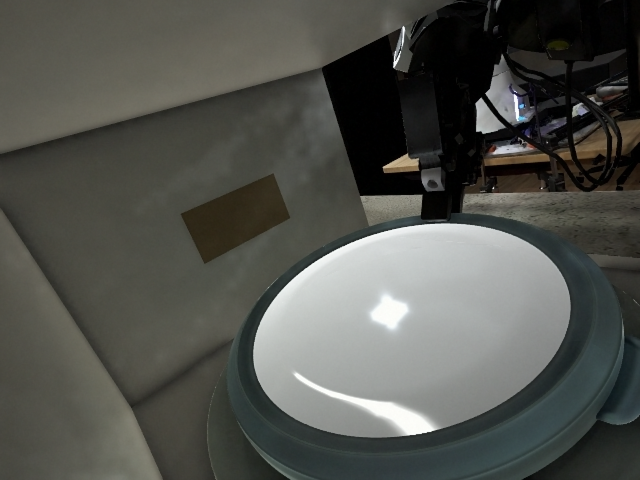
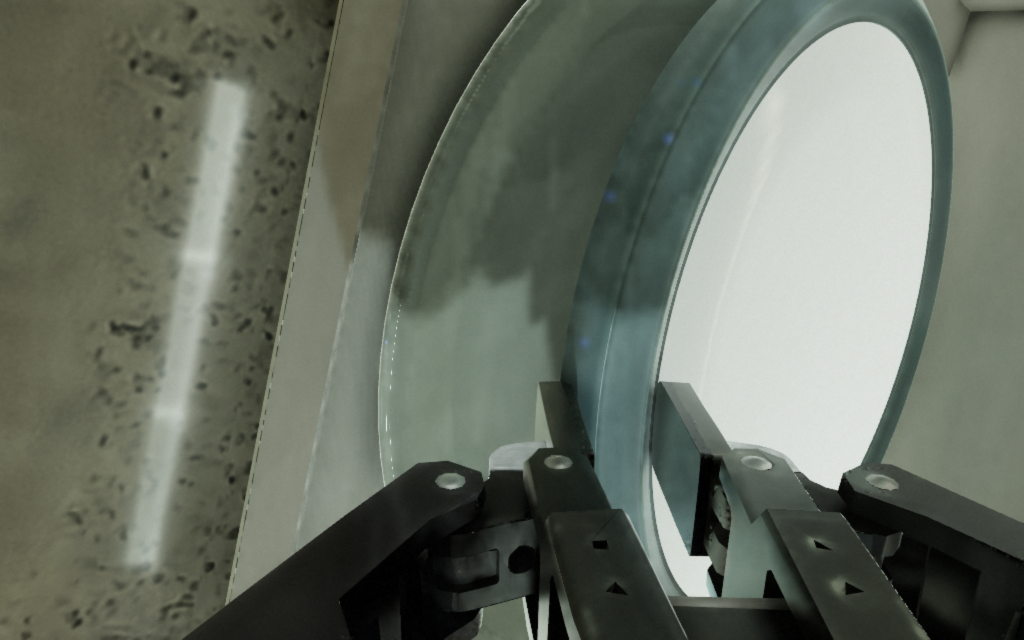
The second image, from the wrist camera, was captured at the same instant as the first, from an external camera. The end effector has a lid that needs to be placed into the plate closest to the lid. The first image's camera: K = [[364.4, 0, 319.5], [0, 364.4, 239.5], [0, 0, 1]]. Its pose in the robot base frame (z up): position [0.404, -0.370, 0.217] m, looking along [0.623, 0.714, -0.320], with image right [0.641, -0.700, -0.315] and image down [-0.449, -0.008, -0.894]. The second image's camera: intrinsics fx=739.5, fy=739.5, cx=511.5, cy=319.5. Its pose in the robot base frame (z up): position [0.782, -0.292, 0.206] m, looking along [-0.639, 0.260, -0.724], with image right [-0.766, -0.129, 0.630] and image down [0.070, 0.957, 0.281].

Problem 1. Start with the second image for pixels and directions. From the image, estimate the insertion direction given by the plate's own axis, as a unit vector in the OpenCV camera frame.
[-0.63, -0.28, 0.72]

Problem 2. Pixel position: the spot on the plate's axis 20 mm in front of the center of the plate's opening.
[771, 335]

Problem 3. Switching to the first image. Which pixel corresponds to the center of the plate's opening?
[401, 335]

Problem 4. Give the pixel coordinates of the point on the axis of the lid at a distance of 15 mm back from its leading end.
[396, 296]

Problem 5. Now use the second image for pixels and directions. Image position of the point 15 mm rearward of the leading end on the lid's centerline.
[829, 319]

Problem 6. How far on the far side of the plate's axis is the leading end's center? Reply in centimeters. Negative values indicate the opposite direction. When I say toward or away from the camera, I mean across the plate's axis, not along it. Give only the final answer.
0.16

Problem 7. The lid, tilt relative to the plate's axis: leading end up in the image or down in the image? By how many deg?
Down, 4°

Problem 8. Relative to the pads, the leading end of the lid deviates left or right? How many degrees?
Left, 42°

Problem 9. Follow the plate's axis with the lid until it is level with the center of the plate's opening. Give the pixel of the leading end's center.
[732, 293]

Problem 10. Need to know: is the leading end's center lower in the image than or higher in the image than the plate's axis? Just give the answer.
Higher

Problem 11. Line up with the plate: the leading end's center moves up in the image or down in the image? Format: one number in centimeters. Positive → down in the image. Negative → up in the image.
0.95

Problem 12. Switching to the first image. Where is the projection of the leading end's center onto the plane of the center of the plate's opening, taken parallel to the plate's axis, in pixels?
[410, 341]

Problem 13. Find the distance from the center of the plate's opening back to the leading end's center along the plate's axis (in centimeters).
2.02 cm

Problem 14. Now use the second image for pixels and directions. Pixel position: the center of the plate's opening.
[720, 318]

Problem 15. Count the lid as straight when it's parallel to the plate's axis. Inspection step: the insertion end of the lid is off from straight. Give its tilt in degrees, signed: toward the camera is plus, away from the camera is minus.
4°

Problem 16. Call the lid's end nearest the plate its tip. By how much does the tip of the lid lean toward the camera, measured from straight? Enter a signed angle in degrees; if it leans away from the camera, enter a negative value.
4°

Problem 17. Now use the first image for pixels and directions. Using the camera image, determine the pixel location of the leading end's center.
[403, 315]

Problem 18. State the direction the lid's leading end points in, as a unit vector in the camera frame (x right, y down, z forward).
[0.34, 0.85, 0.41]

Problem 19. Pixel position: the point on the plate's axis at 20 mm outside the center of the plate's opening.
[394, 310]

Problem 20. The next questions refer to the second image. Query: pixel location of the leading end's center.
[784, 309]

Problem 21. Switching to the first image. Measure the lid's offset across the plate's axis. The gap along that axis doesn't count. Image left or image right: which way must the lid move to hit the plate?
Image left
